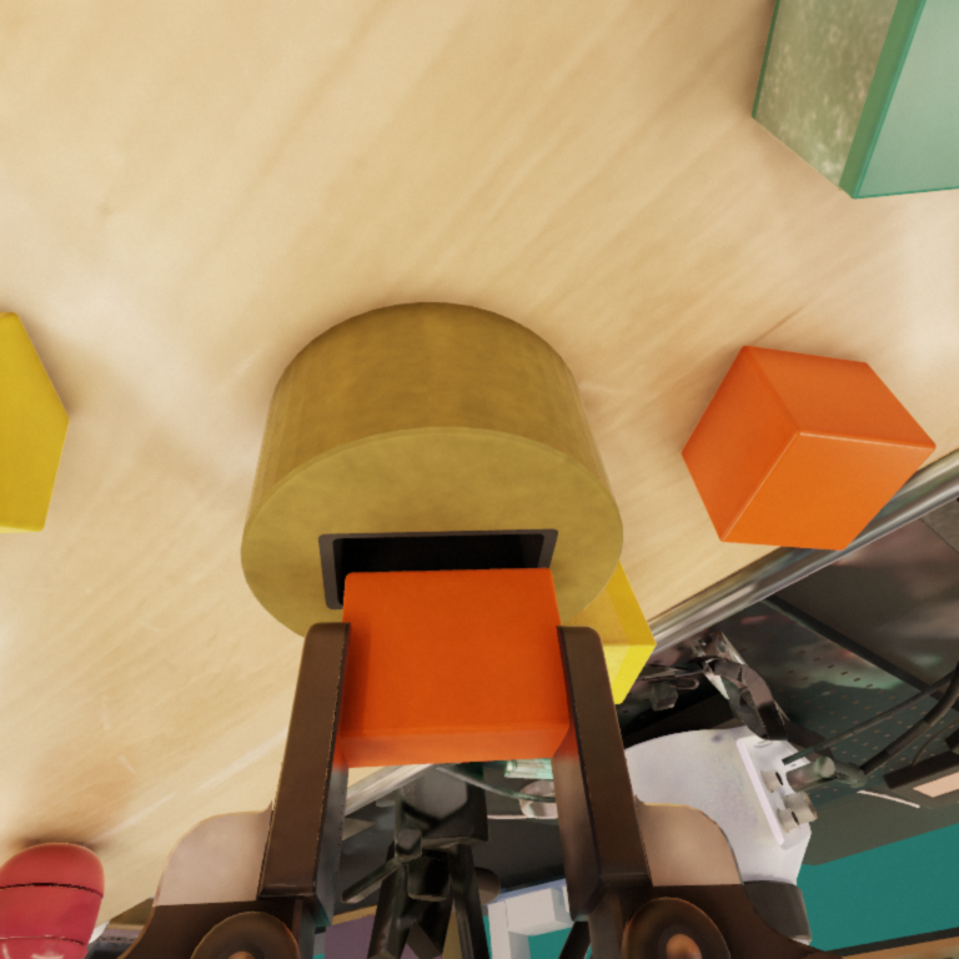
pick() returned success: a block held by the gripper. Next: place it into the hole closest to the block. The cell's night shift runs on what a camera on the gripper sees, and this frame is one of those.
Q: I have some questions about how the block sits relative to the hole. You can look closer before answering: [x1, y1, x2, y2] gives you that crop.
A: [290, 380, 700, 790]
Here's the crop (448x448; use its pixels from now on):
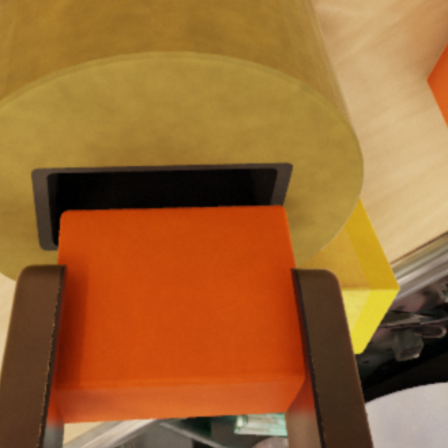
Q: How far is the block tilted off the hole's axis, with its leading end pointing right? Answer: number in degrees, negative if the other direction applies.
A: 1
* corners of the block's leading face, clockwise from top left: (58, 208), (285, 202), (272, 265), (68, 272)
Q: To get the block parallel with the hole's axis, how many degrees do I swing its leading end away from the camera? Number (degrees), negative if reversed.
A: -1
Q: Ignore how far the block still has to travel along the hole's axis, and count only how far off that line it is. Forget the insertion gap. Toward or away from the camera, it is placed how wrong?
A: Too far away from the camera
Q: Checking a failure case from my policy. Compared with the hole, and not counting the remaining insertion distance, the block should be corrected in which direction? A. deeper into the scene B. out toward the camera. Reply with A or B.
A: B
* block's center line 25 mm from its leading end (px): (178, 380)
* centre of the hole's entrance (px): (161, 208)
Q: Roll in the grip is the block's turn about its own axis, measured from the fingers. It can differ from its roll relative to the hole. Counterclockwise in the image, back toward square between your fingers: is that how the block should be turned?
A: No
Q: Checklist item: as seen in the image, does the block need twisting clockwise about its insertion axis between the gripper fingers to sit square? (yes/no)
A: Yes
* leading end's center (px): (172, 238)
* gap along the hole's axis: 5.0 mm
